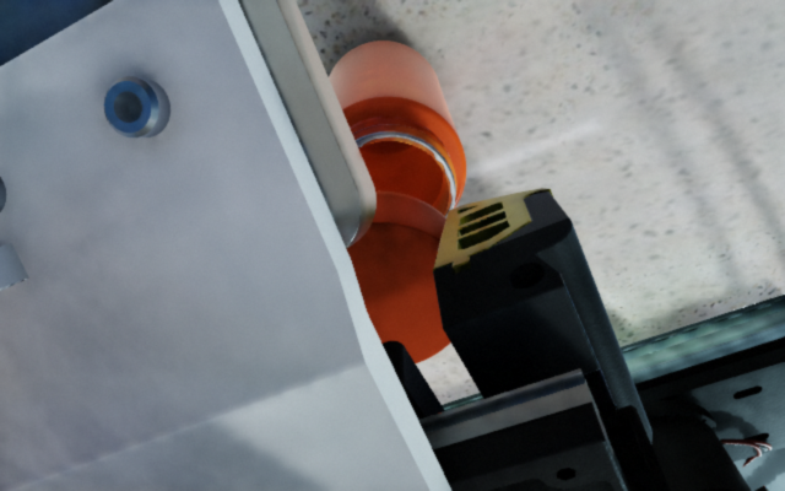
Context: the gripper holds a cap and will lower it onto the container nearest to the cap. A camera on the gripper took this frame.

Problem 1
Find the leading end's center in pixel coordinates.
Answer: [381, 265]
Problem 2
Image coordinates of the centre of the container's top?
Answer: [388, 197]
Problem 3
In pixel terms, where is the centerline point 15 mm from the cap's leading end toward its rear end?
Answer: [379, 295]
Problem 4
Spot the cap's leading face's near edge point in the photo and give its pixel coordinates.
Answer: [377, 190]
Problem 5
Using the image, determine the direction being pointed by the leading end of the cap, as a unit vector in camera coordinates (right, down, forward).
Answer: [0.00, -0.52, 0.85]
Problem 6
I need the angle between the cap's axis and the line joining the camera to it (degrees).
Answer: 33°
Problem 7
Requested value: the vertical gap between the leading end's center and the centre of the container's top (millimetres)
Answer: 12.7 mm
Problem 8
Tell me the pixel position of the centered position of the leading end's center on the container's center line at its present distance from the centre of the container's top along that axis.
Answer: [390, 217]
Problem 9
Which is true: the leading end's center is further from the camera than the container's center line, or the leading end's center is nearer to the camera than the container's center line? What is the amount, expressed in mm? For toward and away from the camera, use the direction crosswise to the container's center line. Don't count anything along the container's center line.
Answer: further, 16.1 mm
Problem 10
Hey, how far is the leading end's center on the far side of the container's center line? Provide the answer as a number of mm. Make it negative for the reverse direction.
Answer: 16.1
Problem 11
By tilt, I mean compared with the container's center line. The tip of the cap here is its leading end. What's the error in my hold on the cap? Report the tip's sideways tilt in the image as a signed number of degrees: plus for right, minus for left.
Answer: 2°
